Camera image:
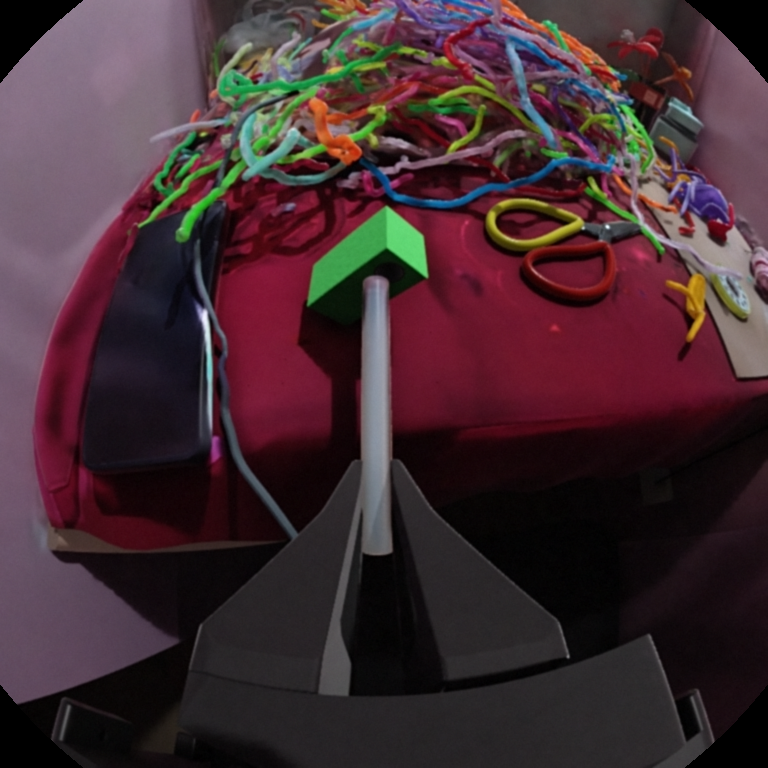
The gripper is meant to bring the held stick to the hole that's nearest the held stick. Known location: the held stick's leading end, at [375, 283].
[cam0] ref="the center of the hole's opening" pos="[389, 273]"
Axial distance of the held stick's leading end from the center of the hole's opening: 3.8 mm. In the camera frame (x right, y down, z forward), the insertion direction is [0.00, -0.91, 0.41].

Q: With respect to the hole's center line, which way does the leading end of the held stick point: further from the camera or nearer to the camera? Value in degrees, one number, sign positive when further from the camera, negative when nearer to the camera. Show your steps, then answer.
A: Leading end at [375, 283]
50 mm back along its center line: [376, 408]
If it were straight, that would be at [374, 403]
The difference has a component of 6.1 px further from the camera
At about 1.06 px/mm, that's 6.1 / 1.06 = 5.8 mm
Its rear end leans asin(5.8 / 50) = 7° that way, so its leading end points nearer to the camera
Final answer: -7

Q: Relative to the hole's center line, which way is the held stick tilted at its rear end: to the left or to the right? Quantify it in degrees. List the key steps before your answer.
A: Leading end at [375, 283]
50 mm back along its center line: [376, 408]
If it were straight, that would be at [374, 403]
The difference has a component of 1.4 px to the right
At about 3.06 px/mm, that's 1.4 / 3.06 = 0.5 mm
Its rear end leans asin(0.5 / 50) = 1° that way, so its leading end points to the left
Final answer: Right, 1 deg

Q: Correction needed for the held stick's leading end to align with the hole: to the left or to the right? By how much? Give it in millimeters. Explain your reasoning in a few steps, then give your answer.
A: Leading end at [375, 283], hole at [389, 273]
Gap along the axis ≈ 3.8 mm
Pushed straight in, it lands at [375, 275]
Its miss has a component of 13.3 px to the left
Scale that way ≈ 2.53 px/mm
Offset = 13.3 / 2.53 = 5.3 mm
Final answer: Right, 5.3 mm

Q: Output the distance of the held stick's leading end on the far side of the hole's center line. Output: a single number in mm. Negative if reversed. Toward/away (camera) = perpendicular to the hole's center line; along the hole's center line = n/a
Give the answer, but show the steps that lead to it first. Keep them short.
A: Leading end at [375, 283], hole at [389, 273]
Gap along the axis ≈ 3.8 mm
Pushed straight in, it lands at [375, 275]
Its miss has a component of 2.9 px further from the camera
Scale that way ≈ 1.69 px/mm
Offset = 2.9 / 1.69 = 1.7 mm
Final answer: +1.7
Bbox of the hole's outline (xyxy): [375, 263, 402, 281]
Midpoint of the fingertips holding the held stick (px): [376, 473]
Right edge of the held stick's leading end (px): [388, 282]
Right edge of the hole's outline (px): [402, 273]
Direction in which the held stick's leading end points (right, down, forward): [-0.01, -0.95, 0.30]
